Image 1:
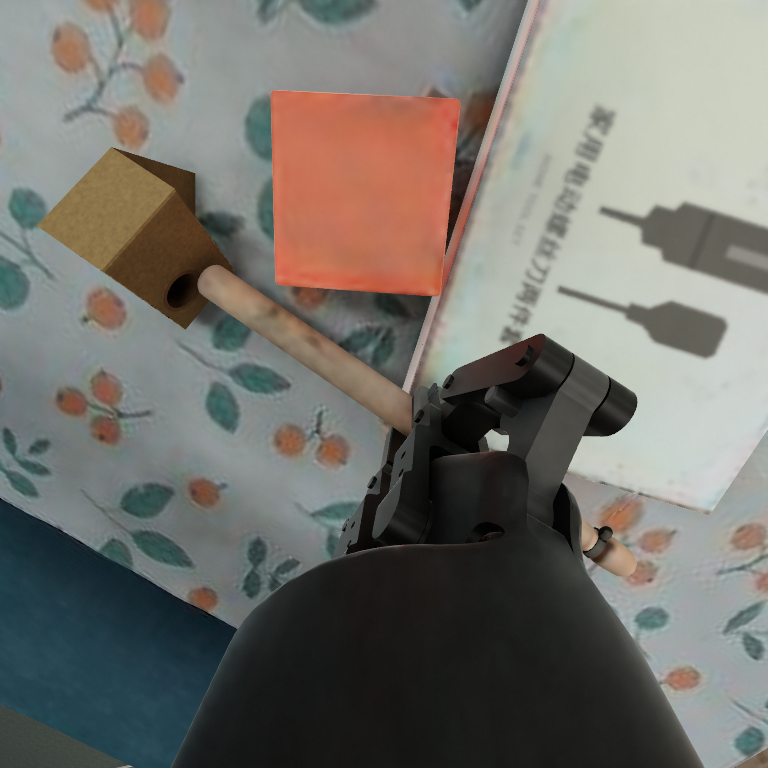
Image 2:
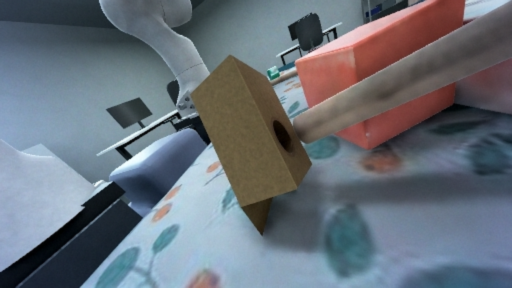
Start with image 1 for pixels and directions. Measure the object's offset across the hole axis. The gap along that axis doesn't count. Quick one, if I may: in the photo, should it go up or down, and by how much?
Down, 11.8 mm
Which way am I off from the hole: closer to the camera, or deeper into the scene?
Deeper into the scene.
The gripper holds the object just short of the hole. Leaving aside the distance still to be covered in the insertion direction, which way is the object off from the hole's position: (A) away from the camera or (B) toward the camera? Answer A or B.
A
